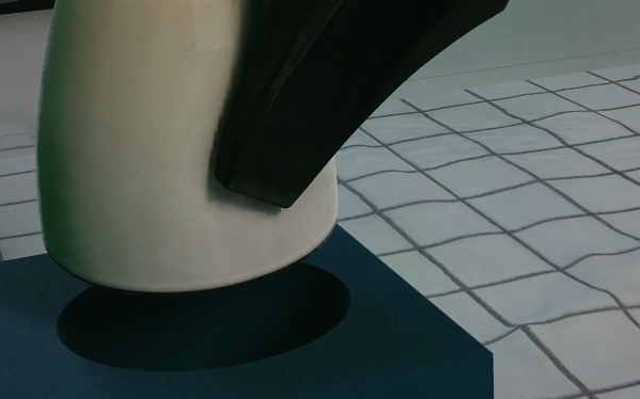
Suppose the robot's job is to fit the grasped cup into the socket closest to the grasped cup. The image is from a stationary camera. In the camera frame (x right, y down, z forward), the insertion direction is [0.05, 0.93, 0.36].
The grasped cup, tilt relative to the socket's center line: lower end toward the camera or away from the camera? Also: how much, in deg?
Away, 11°
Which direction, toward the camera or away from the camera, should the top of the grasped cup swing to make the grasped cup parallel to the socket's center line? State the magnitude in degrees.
Away, 11°
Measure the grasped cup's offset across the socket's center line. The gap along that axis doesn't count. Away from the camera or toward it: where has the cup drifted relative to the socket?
Away from it
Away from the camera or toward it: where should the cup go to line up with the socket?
Toward it
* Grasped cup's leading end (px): (191, 218)
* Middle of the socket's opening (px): (205, 307)
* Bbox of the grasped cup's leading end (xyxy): [41, 150, 338, 299]
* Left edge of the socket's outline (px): (56, 323)
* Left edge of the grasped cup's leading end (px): (41, 231)
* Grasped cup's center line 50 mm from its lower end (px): (175, 39)
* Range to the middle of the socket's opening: 36.0 cm
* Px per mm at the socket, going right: 3.8
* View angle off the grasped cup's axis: 59°
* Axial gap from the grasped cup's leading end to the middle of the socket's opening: 24.0 mm
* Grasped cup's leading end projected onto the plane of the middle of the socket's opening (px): (200, 303)
